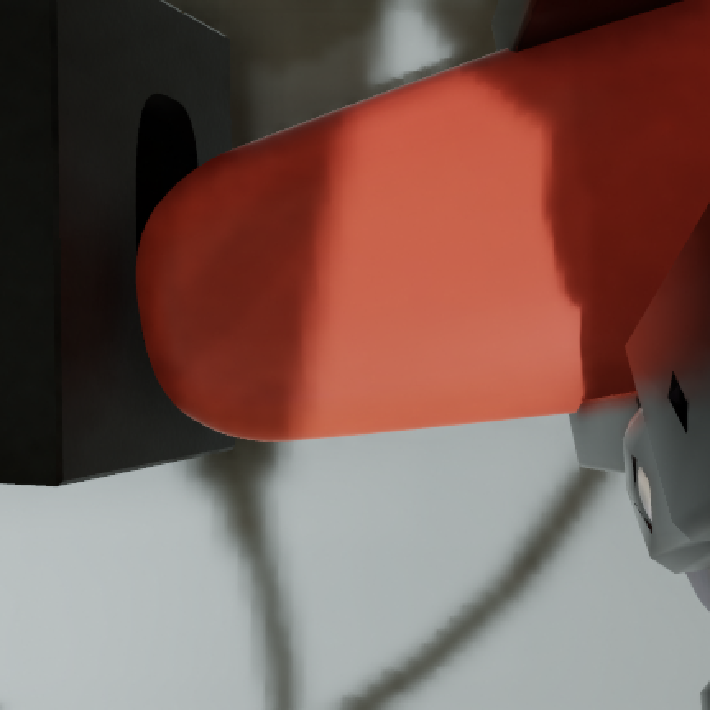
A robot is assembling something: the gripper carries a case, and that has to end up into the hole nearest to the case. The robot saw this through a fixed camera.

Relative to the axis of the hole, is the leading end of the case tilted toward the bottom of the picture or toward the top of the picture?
Down
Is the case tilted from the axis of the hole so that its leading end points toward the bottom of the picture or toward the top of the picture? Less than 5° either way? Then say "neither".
Down
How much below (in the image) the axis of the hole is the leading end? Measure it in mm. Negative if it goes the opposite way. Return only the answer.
+12
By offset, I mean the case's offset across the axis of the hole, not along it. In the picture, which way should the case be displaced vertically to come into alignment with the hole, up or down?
Up
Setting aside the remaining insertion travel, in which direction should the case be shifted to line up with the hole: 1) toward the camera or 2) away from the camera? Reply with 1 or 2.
2
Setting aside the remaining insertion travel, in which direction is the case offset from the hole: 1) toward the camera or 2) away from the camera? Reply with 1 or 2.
1
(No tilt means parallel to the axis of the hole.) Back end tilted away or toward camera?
away
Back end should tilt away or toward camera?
toward
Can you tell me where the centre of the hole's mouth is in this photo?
(170, 232)
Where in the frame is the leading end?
(152, 321)
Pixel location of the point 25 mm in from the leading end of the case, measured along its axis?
(335, 280)
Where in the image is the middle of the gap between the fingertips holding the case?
(626, 224)
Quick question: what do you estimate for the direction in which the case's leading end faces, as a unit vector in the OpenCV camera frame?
[-0.89, 0.18, 0.43]
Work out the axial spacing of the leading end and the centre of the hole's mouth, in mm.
4
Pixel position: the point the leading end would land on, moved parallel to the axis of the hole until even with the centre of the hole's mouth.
(127, 321)
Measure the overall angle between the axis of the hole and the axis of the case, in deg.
10
